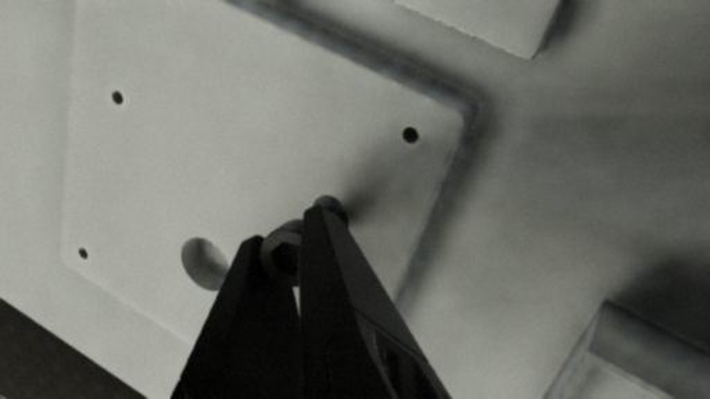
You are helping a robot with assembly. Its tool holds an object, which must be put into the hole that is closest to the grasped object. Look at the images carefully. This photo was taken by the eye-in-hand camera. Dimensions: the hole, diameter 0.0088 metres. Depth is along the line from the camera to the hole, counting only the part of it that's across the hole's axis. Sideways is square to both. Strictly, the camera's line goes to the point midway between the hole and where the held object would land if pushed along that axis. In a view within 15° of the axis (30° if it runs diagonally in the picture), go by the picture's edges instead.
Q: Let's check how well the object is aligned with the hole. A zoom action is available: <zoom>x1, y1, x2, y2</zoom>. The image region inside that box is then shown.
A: <zoom>240, 130, 390, 280</zoom>
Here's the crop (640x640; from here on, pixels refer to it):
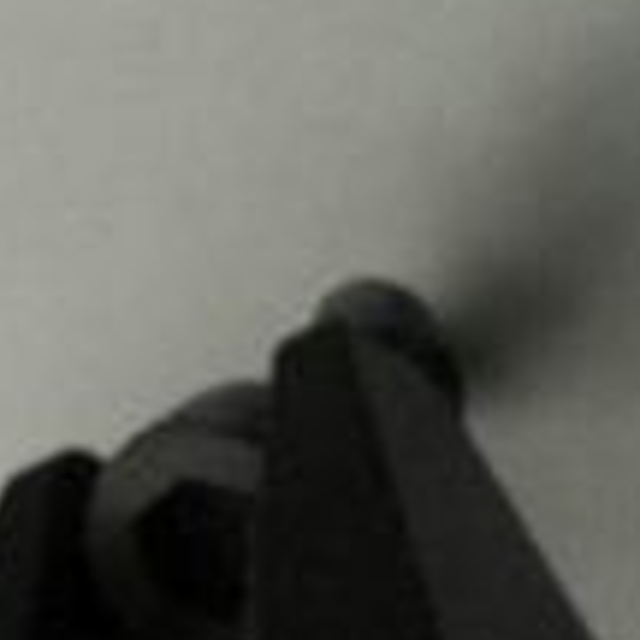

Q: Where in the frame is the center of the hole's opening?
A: [380, 350]

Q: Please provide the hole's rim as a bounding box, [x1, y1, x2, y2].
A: [315, 279, 447, 419]

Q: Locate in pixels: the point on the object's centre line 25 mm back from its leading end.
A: [227, 530]

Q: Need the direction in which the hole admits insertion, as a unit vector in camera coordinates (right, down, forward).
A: [0.45, -0.38, 0.81]

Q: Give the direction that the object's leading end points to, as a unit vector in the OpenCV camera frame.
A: [0.31, -0.24, 0.92]

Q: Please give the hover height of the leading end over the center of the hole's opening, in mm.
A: 3.3 mm

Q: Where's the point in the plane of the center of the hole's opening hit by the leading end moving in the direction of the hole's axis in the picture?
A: [425, 371]

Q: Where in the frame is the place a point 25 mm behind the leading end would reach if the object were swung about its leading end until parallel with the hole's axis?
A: [163, 594]

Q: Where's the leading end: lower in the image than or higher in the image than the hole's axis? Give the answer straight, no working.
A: Lower

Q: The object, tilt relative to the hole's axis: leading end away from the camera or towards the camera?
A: Away

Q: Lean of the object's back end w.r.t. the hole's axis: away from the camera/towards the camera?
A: Towards
